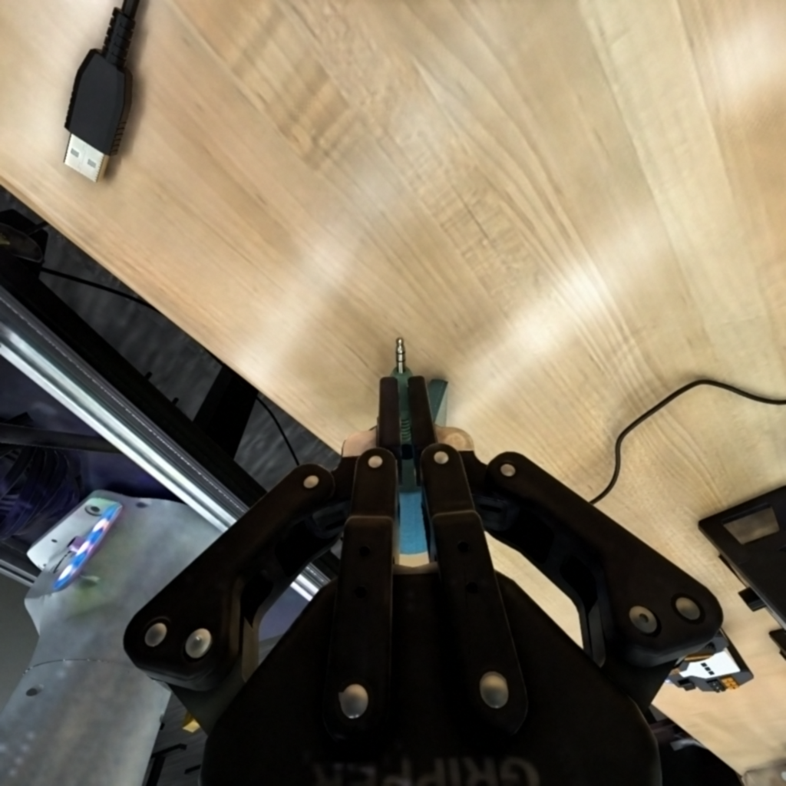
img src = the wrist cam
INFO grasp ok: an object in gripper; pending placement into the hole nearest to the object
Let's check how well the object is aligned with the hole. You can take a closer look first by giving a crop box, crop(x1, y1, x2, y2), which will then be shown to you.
crop(360, 380, 460, 480)
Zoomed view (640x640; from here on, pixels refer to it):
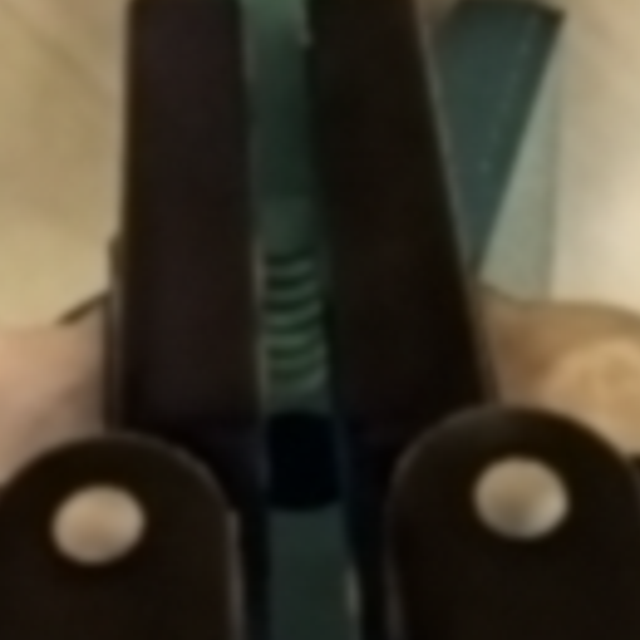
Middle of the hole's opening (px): (296, 460)
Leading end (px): (285, 365)
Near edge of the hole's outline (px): (297, 512)
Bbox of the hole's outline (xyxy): [224, 410, 368, 512]
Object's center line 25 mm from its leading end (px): (272, 86)
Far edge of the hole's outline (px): (294, 410)
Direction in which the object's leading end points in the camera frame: [0.05, 0.75, 0.66]
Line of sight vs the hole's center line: 46 degrees
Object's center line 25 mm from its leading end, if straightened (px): (275, 63)
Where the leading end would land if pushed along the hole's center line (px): (288, 458)
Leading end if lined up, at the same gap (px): (293, 367)
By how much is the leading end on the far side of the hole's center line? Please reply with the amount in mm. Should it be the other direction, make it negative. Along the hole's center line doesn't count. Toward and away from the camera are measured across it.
+0.2
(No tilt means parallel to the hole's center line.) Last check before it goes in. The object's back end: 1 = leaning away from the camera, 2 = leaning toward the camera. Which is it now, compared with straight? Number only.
2
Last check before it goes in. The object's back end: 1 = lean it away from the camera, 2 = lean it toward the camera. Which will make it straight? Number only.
1
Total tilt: 5 degrees
